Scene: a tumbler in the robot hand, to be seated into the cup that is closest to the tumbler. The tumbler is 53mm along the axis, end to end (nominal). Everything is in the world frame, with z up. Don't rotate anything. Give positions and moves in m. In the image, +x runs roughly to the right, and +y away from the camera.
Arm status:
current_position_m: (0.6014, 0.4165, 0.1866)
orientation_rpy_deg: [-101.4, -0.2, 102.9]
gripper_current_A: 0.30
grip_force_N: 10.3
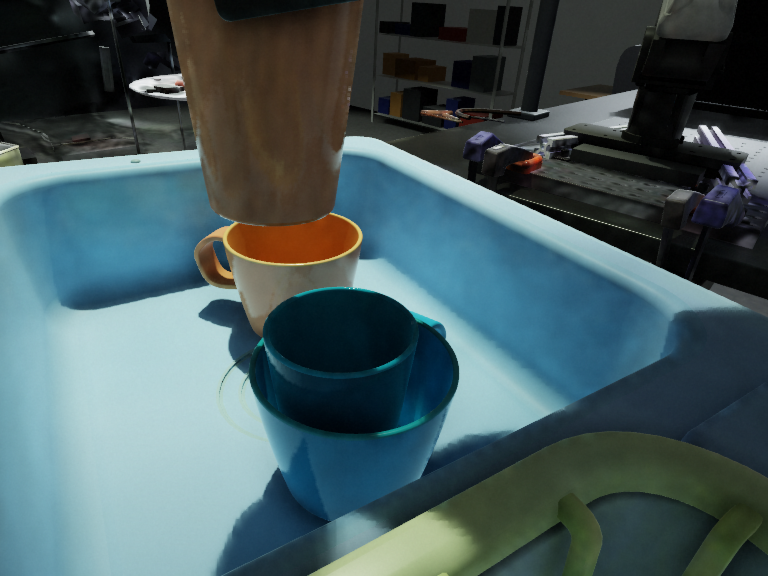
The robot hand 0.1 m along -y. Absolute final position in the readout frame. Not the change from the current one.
(0.6014, 0.3165, 0.1866)
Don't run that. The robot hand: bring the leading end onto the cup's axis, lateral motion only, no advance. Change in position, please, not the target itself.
(0.0180, -0.0090, 0.0000)
